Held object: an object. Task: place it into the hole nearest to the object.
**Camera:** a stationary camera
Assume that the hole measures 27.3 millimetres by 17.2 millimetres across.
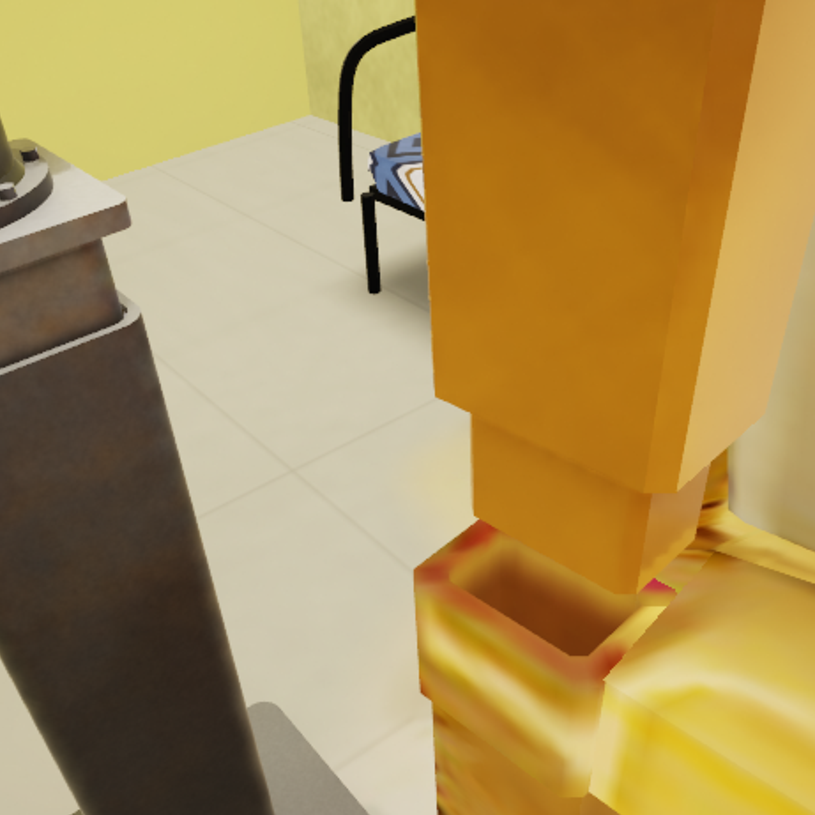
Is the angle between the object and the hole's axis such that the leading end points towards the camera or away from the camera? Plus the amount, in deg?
away, 0.7 degrees
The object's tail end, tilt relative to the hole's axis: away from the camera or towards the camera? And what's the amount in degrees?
towards, 0.7 degrees
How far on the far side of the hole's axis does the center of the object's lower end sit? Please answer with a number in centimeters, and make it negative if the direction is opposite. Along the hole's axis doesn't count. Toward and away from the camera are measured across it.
-0.9
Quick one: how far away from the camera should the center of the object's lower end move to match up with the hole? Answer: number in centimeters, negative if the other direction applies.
+0.9
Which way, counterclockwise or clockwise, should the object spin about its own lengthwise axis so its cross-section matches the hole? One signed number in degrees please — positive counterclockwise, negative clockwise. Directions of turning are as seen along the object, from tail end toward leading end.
+0.3
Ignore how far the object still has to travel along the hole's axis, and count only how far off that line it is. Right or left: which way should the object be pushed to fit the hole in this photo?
It should be pushed to the left.
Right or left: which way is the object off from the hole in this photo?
It's off to the right.
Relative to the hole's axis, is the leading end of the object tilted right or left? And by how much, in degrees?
right, 0.8 degrees
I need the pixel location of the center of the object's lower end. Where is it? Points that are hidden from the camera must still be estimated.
(578, 521)
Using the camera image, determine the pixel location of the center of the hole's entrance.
(541, 587)
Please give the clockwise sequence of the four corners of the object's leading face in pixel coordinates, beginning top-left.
(463, 510), (536, 454), (701, 532), (628, 601)
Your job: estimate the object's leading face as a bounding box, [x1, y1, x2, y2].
[463, 454, 701, 601]
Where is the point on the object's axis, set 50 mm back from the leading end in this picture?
(612, 130)
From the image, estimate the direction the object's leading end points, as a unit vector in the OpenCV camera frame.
[0.12, 0.75, 0.66]
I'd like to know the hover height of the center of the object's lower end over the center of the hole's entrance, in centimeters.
2.3 cm
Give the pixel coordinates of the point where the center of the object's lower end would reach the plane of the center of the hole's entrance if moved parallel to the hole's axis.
(565, 634)
